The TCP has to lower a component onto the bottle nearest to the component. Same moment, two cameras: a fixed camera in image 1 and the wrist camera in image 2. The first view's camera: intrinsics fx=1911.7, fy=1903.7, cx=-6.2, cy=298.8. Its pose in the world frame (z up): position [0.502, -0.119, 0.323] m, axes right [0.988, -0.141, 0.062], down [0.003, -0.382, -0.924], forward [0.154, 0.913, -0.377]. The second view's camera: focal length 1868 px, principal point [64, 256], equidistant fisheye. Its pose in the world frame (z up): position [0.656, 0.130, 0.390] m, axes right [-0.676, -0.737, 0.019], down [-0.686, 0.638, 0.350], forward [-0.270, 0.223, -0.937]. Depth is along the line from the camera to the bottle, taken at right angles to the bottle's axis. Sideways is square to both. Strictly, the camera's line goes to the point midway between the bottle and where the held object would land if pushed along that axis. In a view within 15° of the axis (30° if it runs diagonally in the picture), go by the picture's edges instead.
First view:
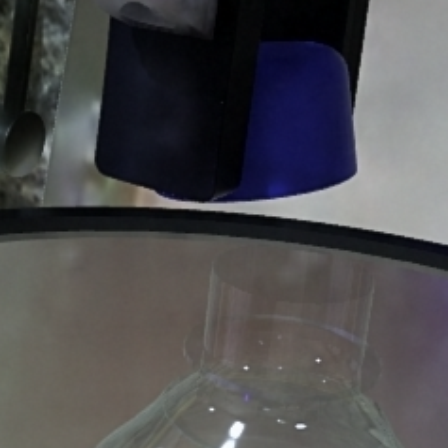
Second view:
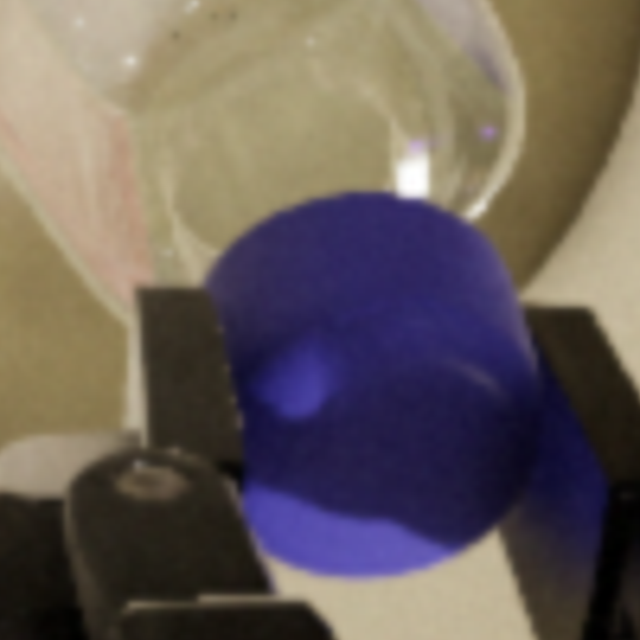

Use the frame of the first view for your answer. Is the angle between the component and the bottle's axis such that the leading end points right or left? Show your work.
Leading end at [255, 181]
10 mm back along its center line: [249, 117]
If it were straight, that would be at [262, 119]
The difference has a component of 13.3 px left
At about 6.58 px/mm, that's 13.3 / 6.58 = 2.0 mm
Its tail end leans asin(2.0 / 10) = 12° that way, so its leading end points right
Answer: right
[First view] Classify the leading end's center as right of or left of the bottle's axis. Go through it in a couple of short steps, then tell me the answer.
Leading end at [255, 181], bottle at [292, 272]
Gap along the axis ≈ 14.4 mm
Pushed straight on, it lands at [244, 267]
Its miss has a component of 48.4 px left
Scale that way ≈ 6.42 px/mm
Offset = 48.4 / 6.42 = 7.5 mm
Answer: left
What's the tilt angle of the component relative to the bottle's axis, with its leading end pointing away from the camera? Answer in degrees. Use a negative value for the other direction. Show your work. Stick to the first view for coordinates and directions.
Leading end at [255, 181]
10 mm back along its center line: [249, 117]
If it were straight, that would be at [262, 119]
The difference has a component of 2.1 px away from the camera
At about 1.82 px/mm, that's 2.1 / 1.82 = 1.2 mm
Its tail end leans asin(1.2 / 10) = 7° that way, so its leading end points towards the camera
Answer: -7
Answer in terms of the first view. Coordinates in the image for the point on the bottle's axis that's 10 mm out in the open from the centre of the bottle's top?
[300, 213]
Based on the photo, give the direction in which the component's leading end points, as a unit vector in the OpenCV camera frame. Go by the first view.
[0.12, 0.96, 0.23]
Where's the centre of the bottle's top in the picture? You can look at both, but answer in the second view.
[300, 212]
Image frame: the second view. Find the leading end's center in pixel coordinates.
[352, 331]
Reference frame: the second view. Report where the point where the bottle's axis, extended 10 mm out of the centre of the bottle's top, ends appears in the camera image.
[315, 247]
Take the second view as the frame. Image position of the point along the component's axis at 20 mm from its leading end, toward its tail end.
[381, 470]
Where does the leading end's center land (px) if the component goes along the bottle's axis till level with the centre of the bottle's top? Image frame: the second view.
[329, 276]
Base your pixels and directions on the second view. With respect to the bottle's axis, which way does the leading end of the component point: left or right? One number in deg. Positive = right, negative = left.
6
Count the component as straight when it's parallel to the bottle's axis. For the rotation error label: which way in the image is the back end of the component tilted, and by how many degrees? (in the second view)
Left, 6°
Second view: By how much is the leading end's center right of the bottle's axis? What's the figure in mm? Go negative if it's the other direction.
0.2
